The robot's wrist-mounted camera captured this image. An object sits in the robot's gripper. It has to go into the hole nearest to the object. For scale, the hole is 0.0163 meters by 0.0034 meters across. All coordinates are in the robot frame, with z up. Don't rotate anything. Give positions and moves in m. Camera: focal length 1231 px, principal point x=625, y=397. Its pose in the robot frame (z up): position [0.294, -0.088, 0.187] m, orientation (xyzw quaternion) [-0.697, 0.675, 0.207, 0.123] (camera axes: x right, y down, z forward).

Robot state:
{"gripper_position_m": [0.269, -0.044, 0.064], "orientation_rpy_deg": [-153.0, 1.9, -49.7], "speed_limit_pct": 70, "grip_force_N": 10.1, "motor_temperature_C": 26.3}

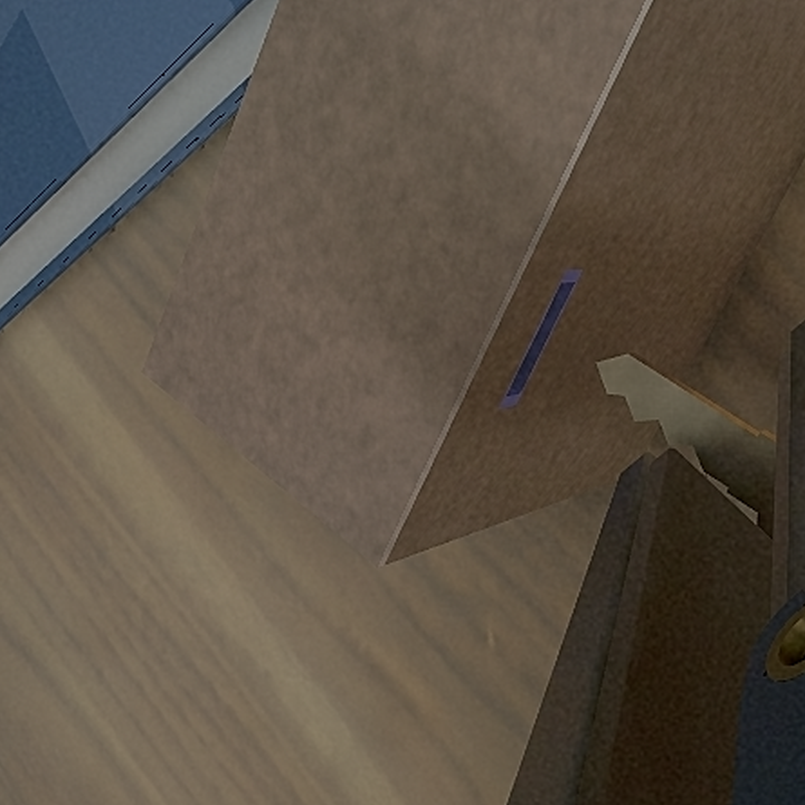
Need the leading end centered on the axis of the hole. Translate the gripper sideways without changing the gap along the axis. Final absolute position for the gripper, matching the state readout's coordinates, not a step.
[0.266, -0.042, 0.061]

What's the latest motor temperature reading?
26.3 C
